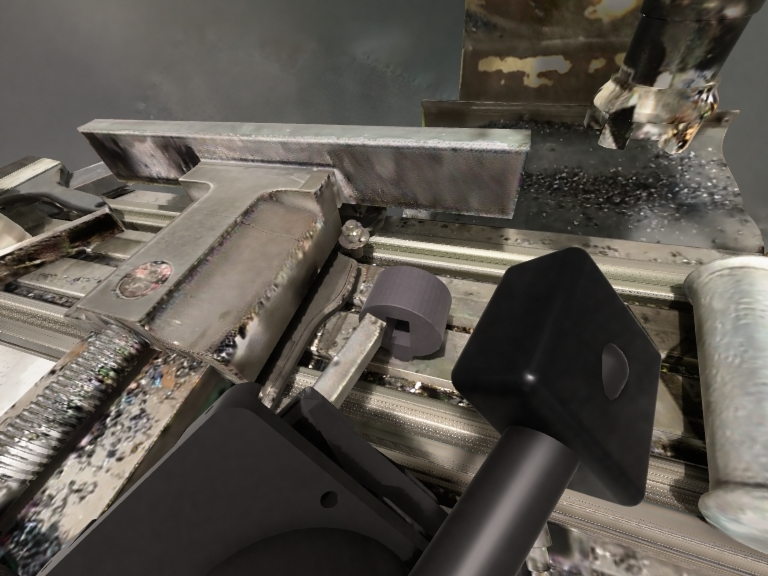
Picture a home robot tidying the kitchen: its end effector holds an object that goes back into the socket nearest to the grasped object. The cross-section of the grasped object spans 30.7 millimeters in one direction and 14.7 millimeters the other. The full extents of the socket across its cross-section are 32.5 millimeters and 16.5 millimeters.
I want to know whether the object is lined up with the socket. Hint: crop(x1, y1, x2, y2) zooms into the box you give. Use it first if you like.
crop(270, 240, 440, 410)
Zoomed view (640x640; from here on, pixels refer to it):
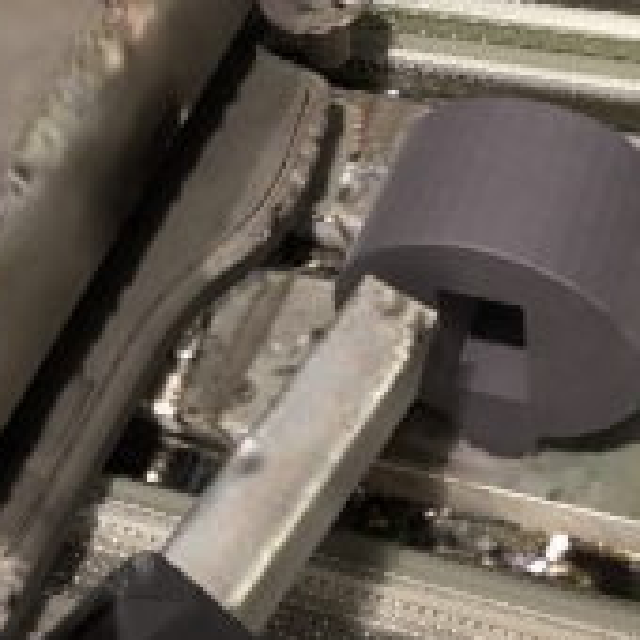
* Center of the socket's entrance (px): (484, 348)
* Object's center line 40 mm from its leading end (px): (268, 514)
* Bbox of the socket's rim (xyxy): [435, 287, 529, 403]
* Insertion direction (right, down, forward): [0.32, -0.73, 0.61]
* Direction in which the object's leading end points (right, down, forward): [0.49, -0.64, 0.59]
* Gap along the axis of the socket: 6.7 mm
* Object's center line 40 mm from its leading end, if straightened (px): (310, 536)
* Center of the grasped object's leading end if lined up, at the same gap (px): (473, 377)
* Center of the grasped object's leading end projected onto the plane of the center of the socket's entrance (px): (405, 308)
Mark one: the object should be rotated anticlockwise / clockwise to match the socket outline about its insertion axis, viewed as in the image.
anticlockwise
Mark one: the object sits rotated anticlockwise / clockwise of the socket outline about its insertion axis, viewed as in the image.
clockwise
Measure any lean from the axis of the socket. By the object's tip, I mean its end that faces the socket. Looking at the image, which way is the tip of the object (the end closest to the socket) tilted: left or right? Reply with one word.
right
